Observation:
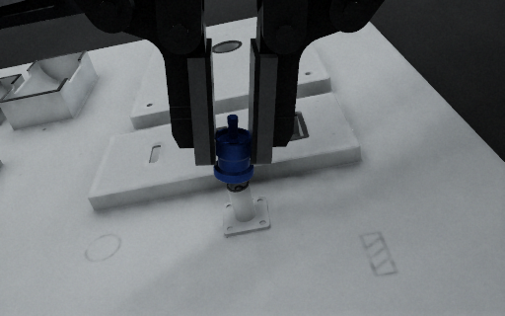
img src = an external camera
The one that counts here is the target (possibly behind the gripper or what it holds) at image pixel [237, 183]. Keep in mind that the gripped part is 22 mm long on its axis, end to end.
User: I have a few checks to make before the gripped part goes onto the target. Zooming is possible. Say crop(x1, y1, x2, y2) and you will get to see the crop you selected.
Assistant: crop(190, 90, 300, 200)
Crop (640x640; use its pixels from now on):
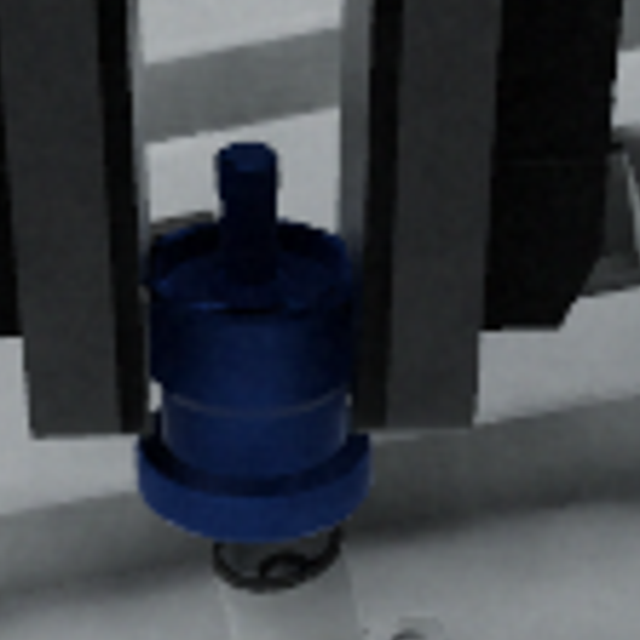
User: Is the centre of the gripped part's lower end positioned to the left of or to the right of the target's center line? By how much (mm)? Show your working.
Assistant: Lower end at (254, 482), target at (275, 541)
Gap along the axis ≈ 4.5 mm
Pushed straight on, it lands at (269, 539)
Its miss has a component of 5.1 px left
Scale that way ≈ 16.12 px/mm
Offset = 5.1 / 16.12 = 0.3 mm
Answer: 0.3 mm left
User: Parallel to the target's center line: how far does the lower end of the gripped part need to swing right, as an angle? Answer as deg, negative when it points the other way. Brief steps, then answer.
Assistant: Lower end at (254, 482)
20 mm back along its center line: (252, 189)
If it were straight, that would be at (183, 208)
The difference has a component of 72.1 px right
At about 17.6 px/mm, that's 72.1 / 17.6 = 4.1 mm
Its back end leans asin(4.1 / 20) = 12° that way, so its lower end points left
Answer: 12
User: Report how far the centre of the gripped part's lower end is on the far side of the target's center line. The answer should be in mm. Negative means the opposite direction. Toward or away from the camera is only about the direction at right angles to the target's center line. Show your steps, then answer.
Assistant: Lower end at (254, 482), target at (275, 541)
Gap along the axis ≈ 4.5 mm
Pushed straight on, it lands at (269, 539)
Its miss has a component of 3.7 px to the far side
Scale that way ≈ 9.74 px/mm
Offset = 3.7 / 9.74 = 0.4 mm
Answer: 0.4
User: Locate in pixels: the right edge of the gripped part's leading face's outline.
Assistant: (371, 473)
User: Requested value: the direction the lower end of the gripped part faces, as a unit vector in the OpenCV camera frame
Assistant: [-0.01, 0.86, 0.51]
